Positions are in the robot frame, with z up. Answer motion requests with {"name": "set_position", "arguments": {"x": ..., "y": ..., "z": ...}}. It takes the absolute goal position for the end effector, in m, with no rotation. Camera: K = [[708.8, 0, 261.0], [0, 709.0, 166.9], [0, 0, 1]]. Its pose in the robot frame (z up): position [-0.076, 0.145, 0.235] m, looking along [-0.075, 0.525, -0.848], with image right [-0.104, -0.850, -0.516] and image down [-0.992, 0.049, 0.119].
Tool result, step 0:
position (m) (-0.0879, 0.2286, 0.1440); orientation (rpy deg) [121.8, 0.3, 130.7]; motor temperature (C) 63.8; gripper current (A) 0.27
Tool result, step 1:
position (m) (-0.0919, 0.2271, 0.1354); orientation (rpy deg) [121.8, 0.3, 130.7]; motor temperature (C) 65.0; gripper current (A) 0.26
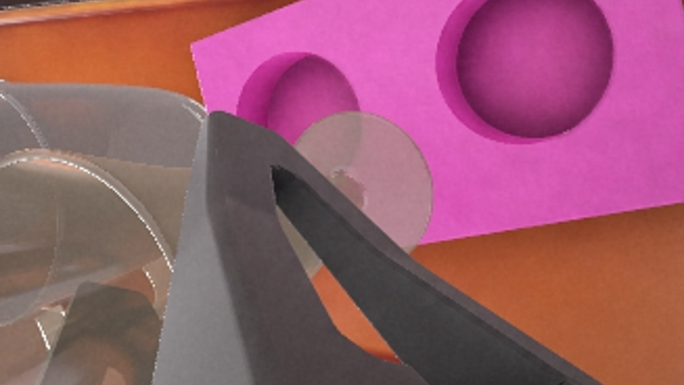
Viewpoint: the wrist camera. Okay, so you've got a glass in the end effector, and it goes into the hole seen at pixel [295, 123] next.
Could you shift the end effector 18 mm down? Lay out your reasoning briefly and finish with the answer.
Now at (-0.0919, 0.2271, 0.1354)
Move by (0.0000, 0.0000, -0.0180)
x: -0.0919 + 0.0000 = -0.0919
y: 0.2271 + 0.0000 = 0.2271
z: 0.1354 - 0.0180 = 0.1174
Final answer: {"name": "set_position", "arguments": {"x": -0.0919, "y": 0.2271, "z": 0.1174}}
